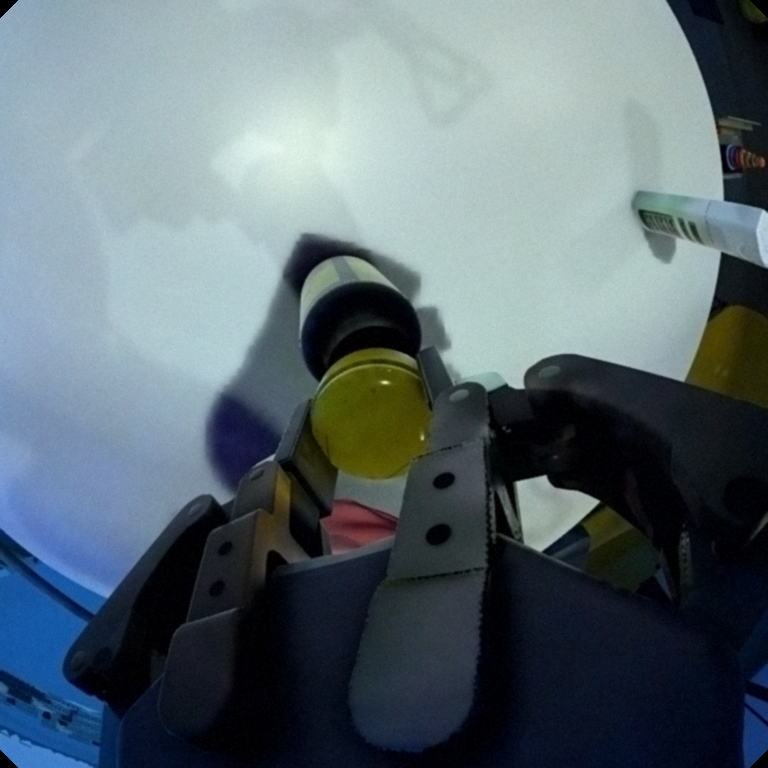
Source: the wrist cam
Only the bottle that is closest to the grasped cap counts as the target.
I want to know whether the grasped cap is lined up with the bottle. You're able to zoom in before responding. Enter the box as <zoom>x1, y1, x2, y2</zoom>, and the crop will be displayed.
<zoom>250, 260, 500, 510</zoom>
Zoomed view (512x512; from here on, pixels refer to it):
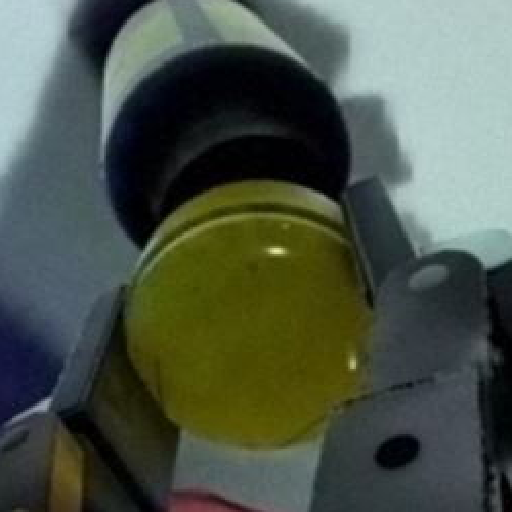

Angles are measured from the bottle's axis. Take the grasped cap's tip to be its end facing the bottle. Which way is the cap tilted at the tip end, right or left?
Right

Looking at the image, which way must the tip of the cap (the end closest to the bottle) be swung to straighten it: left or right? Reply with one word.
left

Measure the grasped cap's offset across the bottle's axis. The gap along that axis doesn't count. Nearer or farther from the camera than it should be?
farther

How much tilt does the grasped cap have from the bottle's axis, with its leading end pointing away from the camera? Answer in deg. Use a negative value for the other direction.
7

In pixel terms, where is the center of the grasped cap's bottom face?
x=260, y=299

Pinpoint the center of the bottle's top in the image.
x=253, y=226

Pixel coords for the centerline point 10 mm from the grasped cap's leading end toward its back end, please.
x=260, y=330

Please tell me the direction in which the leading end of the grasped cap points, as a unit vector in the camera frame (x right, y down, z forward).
[-0.02, -0.41, 0.91]

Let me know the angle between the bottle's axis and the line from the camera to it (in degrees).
28

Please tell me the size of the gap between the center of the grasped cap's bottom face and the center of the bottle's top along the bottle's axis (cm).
0.82

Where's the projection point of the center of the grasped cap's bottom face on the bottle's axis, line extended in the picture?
x=262, y=249

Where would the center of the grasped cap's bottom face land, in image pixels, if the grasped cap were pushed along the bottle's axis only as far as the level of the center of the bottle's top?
x=251, y=274

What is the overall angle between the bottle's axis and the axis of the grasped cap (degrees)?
11
